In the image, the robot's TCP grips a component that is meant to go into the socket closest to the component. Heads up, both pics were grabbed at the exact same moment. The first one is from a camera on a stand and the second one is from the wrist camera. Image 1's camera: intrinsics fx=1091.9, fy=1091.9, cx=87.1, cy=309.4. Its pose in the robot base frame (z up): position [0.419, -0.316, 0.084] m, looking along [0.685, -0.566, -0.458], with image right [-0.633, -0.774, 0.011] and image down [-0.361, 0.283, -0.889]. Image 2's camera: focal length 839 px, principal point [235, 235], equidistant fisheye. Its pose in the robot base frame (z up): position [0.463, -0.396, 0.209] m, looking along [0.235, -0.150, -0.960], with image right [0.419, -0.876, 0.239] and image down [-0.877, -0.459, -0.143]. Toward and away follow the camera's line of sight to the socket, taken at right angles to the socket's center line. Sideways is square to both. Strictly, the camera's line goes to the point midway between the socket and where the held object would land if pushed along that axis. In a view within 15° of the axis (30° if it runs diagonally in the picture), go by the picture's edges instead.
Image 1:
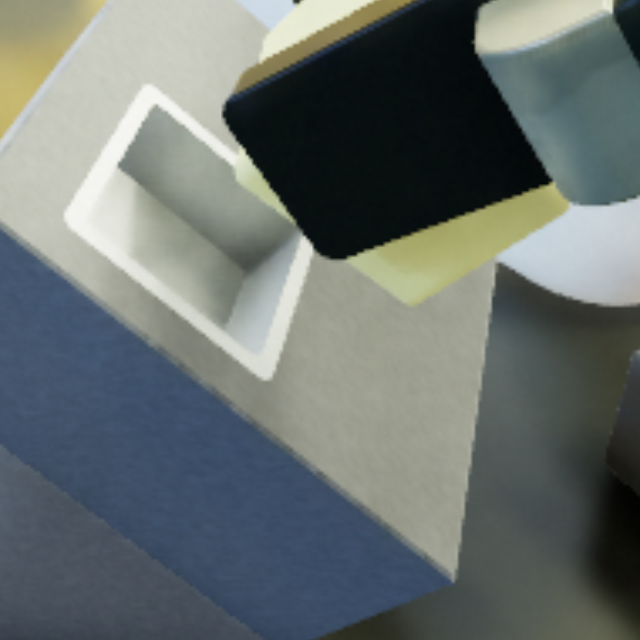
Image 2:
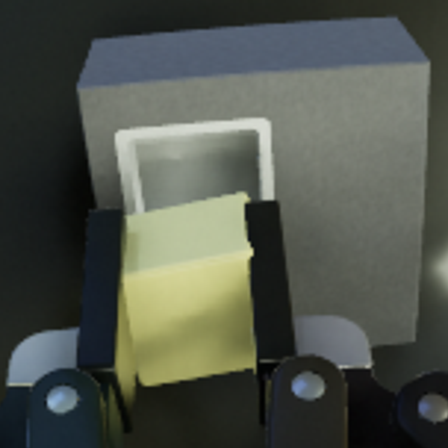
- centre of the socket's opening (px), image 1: [204, 223]
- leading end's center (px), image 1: [333, 169]
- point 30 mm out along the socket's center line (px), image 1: [365, 80]
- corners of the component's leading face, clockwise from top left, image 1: [261, 36], [420, 160], [411, 314], [227, 180]
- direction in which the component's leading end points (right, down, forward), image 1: [-0.55, 0.46, 0.70]
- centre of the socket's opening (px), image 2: [198, 190]
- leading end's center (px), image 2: [194, 258]
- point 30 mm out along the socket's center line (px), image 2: [199, 264]
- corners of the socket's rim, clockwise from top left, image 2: [126, 139], [258, 128], [265, 238], [142, 248]
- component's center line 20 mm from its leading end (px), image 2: [193, 318]
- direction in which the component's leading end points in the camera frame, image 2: [-0.04, -0.54, 0.84]
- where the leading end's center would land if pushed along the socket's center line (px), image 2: [194, 211]
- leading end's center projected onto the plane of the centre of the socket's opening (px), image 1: [231, 254]

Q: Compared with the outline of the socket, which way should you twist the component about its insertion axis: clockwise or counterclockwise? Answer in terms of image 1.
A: Twist it clockwise.

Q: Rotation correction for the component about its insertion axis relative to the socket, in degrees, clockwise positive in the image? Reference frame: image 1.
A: +8

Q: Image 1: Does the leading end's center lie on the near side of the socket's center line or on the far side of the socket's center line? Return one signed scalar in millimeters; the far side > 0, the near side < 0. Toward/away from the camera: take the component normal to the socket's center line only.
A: +0.1
